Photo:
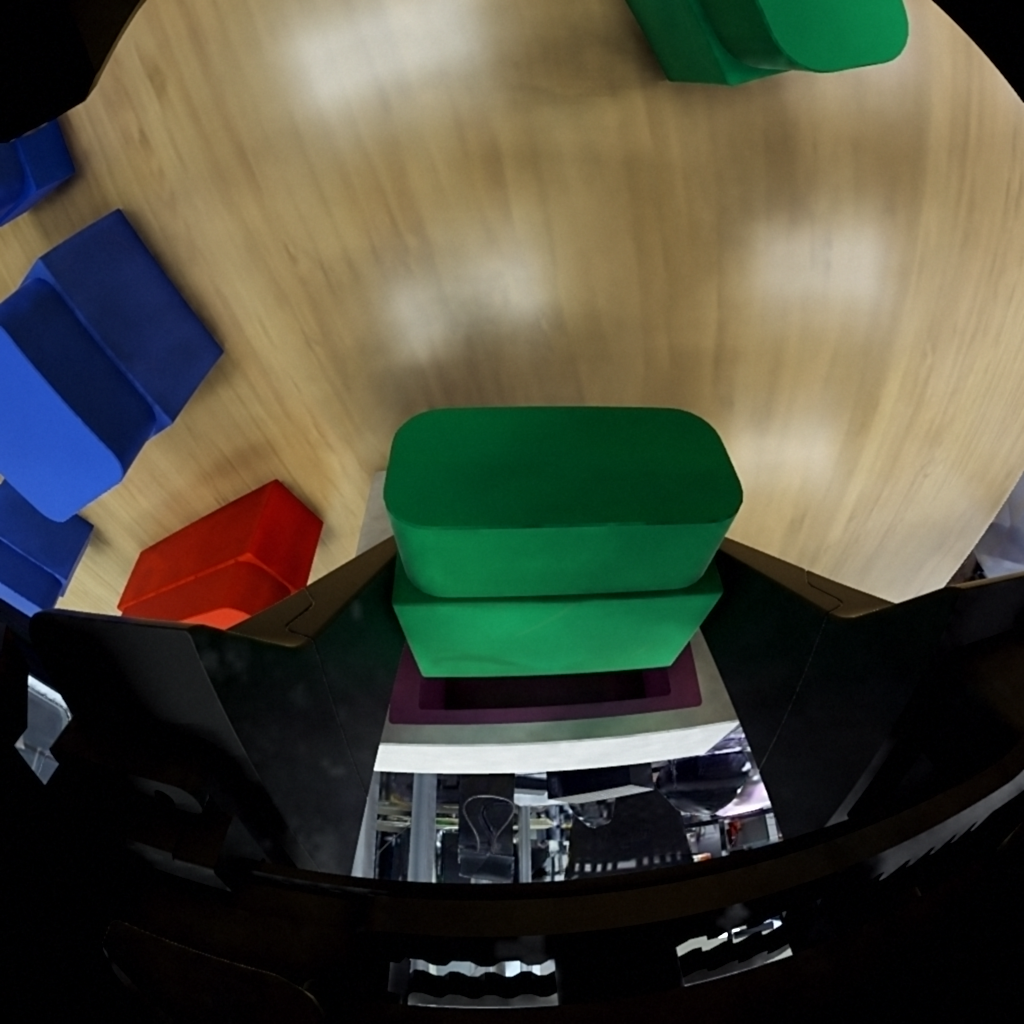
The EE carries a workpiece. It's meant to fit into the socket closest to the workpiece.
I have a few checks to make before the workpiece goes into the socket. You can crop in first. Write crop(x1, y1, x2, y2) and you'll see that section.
crop(320, 310, 810, 800)
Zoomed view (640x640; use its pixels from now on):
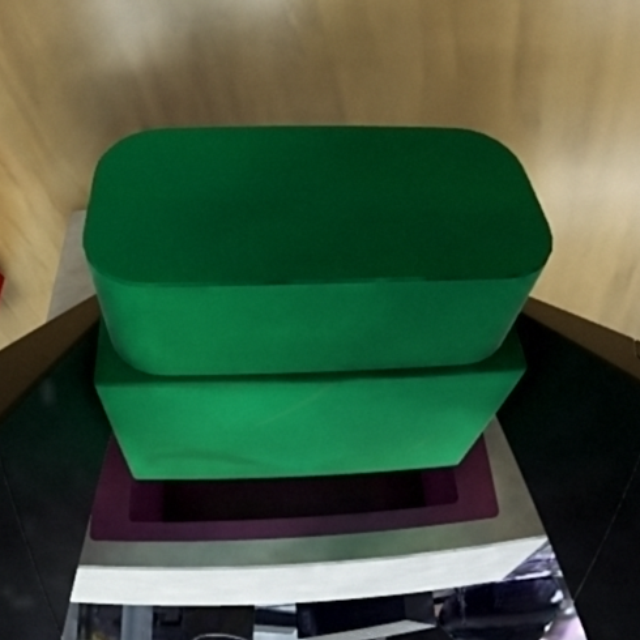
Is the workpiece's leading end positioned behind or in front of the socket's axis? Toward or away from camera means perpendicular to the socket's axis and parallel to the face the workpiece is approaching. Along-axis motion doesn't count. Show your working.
Leading end at x=294, y=403, socket at x=289, y=439
Gap along the axis ≈ 9.4 mm
Pushed straight in, it lands at x=295, y=424
Its miss has a component of 15.2 px away from the viewer
Scale that way ≈ 4.23 px/mm
Offset = 15.2 / 4.23 = 3.6 mm
Answer: behind
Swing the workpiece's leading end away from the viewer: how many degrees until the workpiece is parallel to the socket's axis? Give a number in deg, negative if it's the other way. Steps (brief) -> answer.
Leading end at x=294, y=403
50 mm back along its center line: x=317, y=236
If it were straight, that would be at x=286, y=228
The difference has a component of 8.3 px toward the viewer
At about 5.31 px/mm, that's 8.3 / 5.31 = 1.6 mm
Its tail end leans asin(1.6 / 50) = 2° that way, so its leading end points away from the viewer
Answer: -2
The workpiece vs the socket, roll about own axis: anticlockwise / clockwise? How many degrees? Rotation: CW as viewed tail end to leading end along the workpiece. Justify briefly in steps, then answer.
Across its leading end, its midline runs from x=136, y=406 to x=445, y=395
Matched to the socket, that would run from x=137, y=404 to x=446, y=397
So it's rolled about 1° anticlockwise
Answer: anticlockwise, 1 deg
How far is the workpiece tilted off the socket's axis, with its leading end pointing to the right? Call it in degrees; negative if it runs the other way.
-5
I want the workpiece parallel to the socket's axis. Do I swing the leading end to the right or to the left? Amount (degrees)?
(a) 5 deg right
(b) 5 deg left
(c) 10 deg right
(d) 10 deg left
a
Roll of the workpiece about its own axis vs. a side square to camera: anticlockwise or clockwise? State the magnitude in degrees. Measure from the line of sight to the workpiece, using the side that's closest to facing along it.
anticlockwise, 11 deg
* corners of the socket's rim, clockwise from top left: x=139, y=376, x=431, y=358, x=459, y=502, x=128, y=522
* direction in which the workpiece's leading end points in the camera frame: [-0.01, 0.63, 0.78]
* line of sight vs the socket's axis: 25 deg
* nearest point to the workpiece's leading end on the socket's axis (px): x=288, y=419
